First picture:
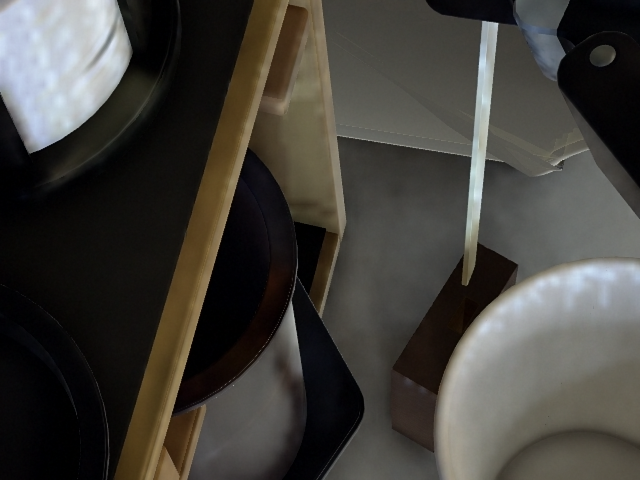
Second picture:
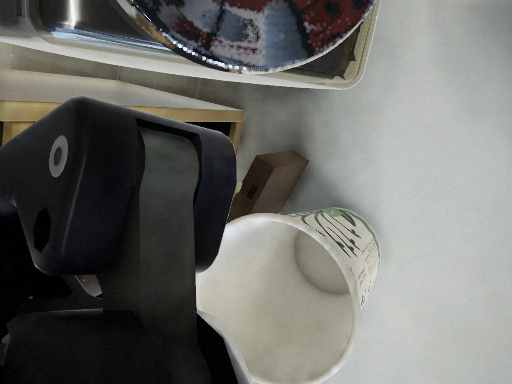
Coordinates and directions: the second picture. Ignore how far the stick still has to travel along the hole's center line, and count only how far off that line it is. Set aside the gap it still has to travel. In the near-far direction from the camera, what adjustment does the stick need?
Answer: Move it farther from the camera.

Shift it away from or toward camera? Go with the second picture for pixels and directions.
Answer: Away

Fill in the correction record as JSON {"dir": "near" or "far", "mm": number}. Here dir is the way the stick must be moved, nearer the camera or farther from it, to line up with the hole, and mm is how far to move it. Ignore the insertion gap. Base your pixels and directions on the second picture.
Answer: {"dir": "far", "mm": 2}

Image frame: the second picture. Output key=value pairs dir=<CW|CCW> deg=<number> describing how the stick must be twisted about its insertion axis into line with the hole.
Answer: dir=CW deg=10.0

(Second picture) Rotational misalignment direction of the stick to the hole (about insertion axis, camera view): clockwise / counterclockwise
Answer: counterclockwise

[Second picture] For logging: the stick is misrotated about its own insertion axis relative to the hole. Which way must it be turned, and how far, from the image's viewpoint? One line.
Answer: clockwise 10.0 degrees

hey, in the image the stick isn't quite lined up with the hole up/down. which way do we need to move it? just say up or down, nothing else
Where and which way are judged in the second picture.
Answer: down
